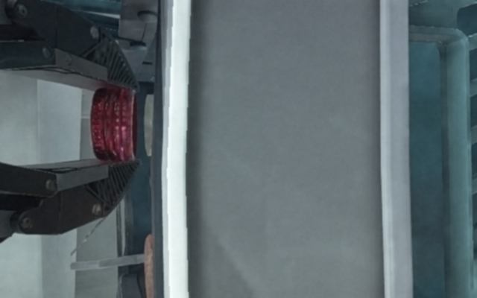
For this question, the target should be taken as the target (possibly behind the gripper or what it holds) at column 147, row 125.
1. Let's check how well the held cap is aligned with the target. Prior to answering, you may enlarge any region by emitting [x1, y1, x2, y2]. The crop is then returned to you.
[60, 60, 190, 190]
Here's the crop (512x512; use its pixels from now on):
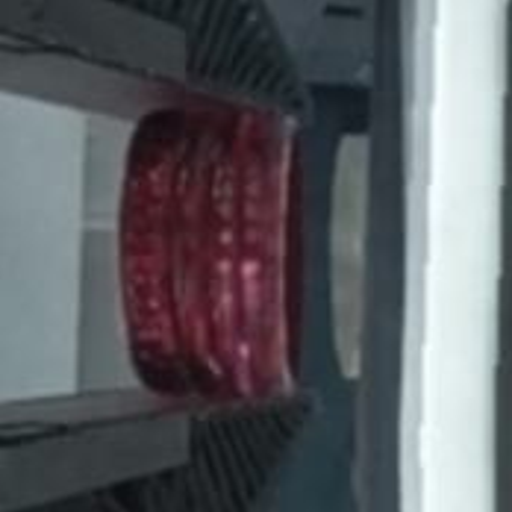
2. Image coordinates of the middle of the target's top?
(343, 258)
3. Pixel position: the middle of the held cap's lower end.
(296, 256)
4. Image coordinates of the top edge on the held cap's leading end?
(297, 113)
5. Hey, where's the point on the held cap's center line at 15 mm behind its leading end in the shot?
(178, 253)
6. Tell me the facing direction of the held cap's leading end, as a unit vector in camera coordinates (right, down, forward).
[0.97, 0.01, 0.23]
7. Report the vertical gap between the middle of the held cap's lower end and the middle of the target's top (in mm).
6 mm
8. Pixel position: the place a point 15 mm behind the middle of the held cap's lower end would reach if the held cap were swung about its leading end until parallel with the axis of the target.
(176, 255)
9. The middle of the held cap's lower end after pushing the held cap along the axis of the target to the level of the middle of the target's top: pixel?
(344, 257)
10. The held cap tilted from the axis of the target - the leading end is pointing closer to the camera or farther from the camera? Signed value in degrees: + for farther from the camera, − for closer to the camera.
-9
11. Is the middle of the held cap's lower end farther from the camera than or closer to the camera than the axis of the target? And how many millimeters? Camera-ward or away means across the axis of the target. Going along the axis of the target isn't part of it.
Unclear from this view: somewhere between 12 mm closer and 2 mm farther. I'd look again from closer, or from another side.
